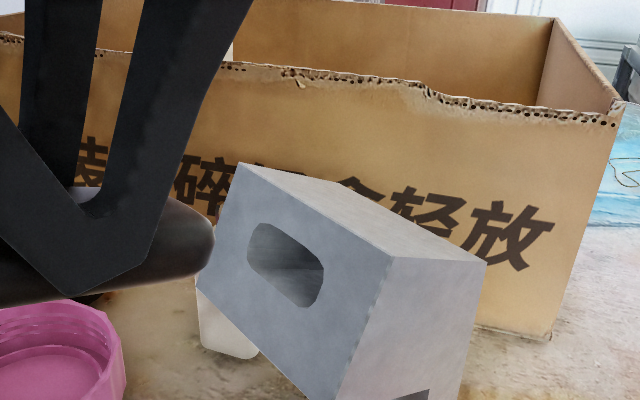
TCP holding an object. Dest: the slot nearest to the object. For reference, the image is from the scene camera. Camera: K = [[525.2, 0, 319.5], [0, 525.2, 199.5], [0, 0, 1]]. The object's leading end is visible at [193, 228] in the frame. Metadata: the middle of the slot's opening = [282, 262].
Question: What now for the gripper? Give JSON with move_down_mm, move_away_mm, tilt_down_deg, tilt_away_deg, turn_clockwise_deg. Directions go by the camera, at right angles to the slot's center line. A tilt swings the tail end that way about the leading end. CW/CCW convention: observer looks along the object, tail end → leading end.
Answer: {"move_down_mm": 7.0, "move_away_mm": 0.3, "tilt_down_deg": -7, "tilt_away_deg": 8, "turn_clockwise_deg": 0}
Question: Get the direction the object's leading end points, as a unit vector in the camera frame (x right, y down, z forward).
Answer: [0.57, 0.00, 0.82]
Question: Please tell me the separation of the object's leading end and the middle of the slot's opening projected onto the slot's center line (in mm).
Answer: 29.6 mm
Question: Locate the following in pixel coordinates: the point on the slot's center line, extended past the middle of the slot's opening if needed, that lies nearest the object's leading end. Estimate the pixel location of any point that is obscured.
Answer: [189, 258]
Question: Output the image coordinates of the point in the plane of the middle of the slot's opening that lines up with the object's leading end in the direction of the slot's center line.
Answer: [285, 236]
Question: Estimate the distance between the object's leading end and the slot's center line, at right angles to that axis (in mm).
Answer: 7.0 mm
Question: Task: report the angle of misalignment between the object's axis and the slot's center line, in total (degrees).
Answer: 10°
